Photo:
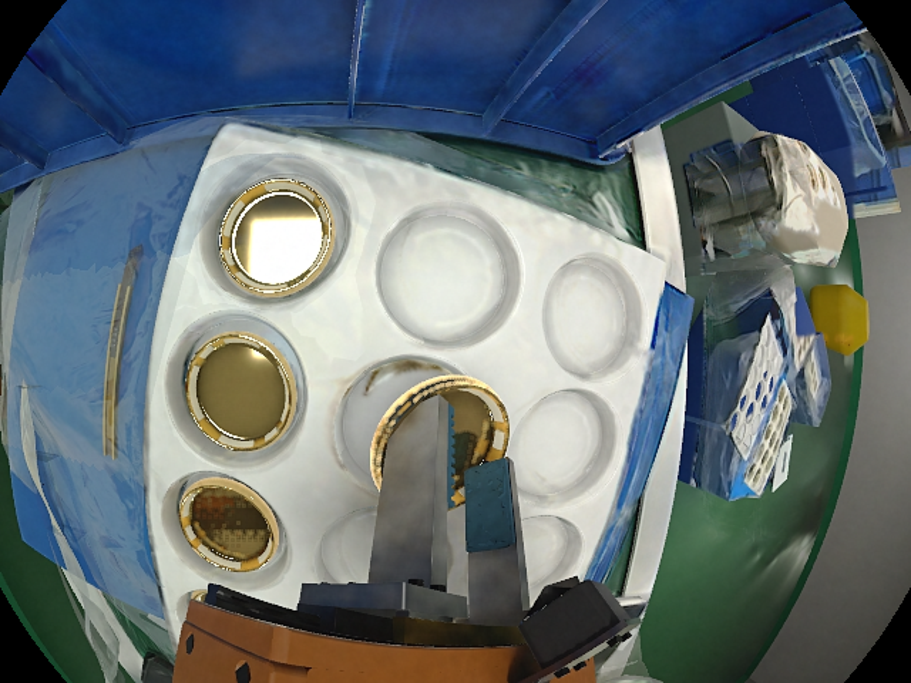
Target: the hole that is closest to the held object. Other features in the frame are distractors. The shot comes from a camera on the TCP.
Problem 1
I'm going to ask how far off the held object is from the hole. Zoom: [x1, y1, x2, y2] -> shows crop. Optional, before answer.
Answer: [280, 240, 620, 580]
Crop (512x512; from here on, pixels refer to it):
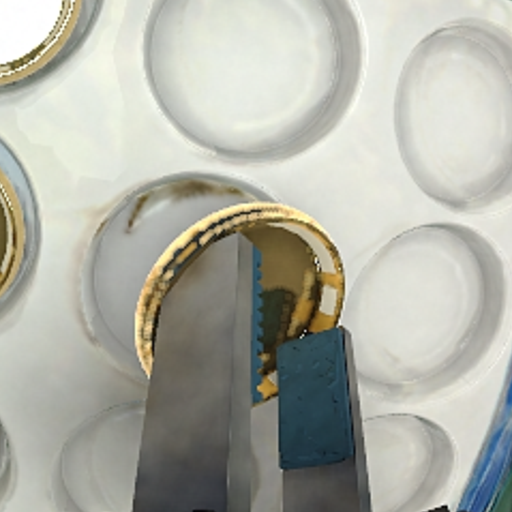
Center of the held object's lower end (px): (238, 306)
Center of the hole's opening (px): (200, 287)
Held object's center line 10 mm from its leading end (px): (255, 321)
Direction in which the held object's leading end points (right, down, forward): [-0.52, -0.22, 0.82]
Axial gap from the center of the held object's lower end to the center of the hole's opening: 34.3 mm
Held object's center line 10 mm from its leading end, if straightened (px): (246, 317)
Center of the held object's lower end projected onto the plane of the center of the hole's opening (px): (215, 276)
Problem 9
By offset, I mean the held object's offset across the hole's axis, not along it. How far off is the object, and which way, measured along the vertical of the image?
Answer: 4.1 mm toward the top
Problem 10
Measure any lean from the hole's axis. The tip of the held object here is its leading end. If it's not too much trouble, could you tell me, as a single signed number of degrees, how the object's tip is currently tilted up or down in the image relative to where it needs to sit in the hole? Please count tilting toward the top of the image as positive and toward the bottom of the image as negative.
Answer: +11°
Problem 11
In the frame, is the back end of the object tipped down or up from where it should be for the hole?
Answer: down
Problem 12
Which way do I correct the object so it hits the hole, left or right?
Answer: left
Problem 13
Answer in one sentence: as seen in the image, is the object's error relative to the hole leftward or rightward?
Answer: Its error is rightward.
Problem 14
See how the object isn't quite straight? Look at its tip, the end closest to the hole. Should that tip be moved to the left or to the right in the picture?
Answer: Right
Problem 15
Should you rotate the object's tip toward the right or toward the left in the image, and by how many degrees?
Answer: Toward the right, 16°
